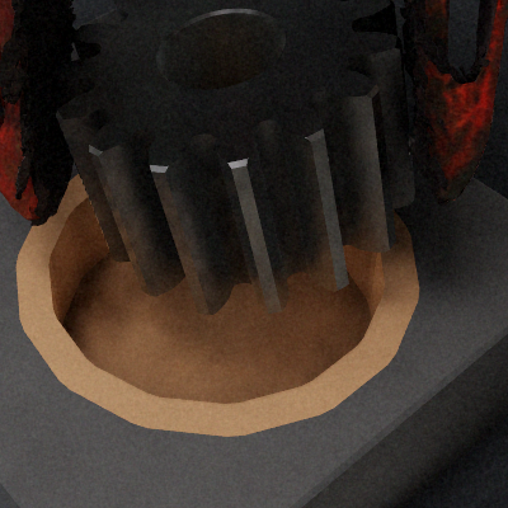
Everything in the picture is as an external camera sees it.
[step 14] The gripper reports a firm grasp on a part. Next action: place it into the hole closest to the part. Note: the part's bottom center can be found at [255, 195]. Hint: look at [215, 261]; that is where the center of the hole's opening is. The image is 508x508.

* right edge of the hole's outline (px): [384, 260]
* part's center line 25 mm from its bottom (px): [220, 48]
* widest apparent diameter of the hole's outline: 336 px
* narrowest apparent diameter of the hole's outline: 253 px
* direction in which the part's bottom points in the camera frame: [0.22, 0.71, 0.67]
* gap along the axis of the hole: 10.1 mm
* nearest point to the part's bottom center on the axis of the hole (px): [213, 211]
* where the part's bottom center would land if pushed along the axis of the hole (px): [254, 245]
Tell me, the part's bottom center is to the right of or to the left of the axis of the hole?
right
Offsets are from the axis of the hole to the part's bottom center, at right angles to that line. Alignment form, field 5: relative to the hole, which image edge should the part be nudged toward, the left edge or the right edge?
Left edge
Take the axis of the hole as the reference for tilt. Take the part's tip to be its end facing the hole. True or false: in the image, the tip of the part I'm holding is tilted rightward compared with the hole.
True
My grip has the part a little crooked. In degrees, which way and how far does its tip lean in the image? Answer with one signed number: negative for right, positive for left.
-10°
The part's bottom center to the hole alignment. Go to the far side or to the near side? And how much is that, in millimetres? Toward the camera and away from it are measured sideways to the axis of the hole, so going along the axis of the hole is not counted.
near side, 3.1 mm
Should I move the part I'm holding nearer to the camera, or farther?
I should move it nearer.
